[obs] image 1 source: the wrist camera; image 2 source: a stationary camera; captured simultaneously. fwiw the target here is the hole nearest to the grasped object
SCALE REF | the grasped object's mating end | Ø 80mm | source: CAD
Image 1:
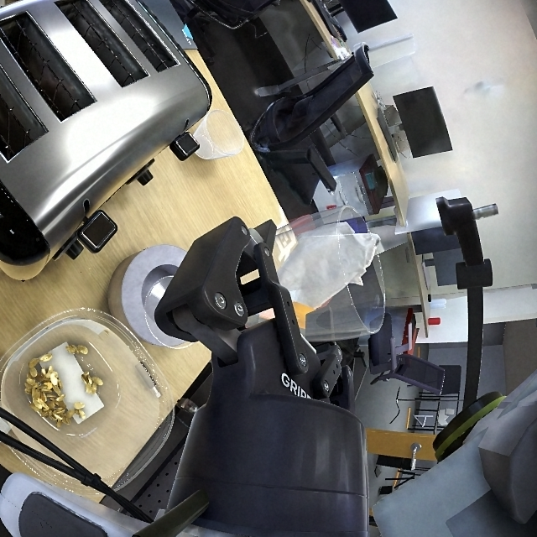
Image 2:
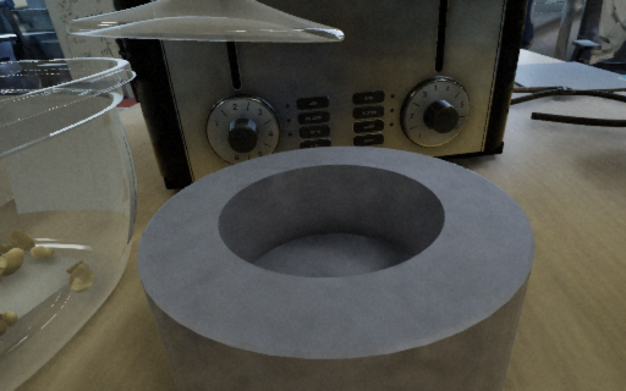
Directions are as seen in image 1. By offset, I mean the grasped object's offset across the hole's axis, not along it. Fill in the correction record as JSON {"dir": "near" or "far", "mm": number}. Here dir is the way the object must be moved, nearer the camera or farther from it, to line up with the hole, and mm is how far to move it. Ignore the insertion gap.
{"dir": "far", "mm": 26.1}

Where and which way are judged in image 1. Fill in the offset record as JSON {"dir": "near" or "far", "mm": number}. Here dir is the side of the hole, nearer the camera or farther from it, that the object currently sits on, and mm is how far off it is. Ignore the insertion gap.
{"dir": "near", "mm": 26.1}

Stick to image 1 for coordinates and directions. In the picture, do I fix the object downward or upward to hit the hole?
Fix it upward in the picture.

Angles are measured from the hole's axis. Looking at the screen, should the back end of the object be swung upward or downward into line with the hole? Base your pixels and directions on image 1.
downward

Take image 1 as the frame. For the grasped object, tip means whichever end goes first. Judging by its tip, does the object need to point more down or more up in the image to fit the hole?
up

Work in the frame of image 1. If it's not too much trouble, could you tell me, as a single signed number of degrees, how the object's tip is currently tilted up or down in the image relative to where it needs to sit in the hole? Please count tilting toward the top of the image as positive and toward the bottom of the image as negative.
-7°
